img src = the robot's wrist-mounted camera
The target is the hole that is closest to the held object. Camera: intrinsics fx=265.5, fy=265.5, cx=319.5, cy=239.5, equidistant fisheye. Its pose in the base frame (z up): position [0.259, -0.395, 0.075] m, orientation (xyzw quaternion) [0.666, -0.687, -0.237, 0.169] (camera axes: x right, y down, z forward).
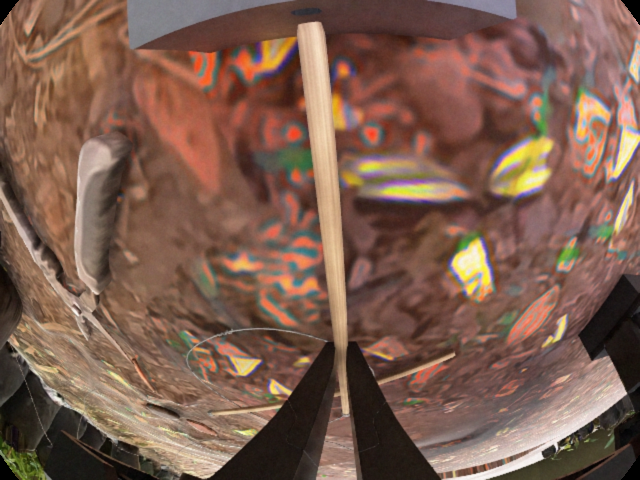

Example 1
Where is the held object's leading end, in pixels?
(309, 23)
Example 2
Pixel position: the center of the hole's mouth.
(306, 11)
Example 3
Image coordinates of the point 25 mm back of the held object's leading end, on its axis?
(323, 142)
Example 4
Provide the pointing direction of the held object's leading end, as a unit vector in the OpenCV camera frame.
[-0.10, -0.79, -0.60]
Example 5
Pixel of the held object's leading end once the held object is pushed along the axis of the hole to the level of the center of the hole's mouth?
(309, 9)
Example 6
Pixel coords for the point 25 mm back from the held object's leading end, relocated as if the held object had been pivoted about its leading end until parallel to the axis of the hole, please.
(317, 144)
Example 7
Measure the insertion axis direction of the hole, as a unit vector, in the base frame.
[1.00, 0.00, 0.00]
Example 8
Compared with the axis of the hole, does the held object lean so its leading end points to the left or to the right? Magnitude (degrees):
3° left
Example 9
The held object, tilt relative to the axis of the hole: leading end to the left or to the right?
Left
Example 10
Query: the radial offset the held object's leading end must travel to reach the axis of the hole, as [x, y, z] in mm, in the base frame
[0.0, 0.7, -1.5]
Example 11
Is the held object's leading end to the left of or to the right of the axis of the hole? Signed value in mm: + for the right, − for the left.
1
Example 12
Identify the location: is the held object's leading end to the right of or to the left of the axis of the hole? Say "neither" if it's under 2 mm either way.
neither
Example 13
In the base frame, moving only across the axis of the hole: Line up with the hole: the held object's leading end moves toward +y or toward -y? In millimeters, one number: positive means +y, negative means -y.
1
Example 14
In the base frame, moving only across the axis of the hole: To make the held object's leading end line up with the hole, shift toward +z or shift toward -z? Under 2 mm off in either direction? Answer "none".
none
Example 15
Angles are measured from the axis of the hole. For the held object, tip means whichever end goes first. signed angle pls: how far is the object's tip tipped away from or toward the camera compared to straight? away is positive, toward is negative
-4°
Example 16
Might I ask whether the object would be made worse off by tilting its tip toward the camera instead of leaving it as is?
Yes
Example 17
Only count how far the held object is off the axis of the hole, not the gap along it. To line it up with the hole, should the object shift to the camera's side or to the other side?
the other side
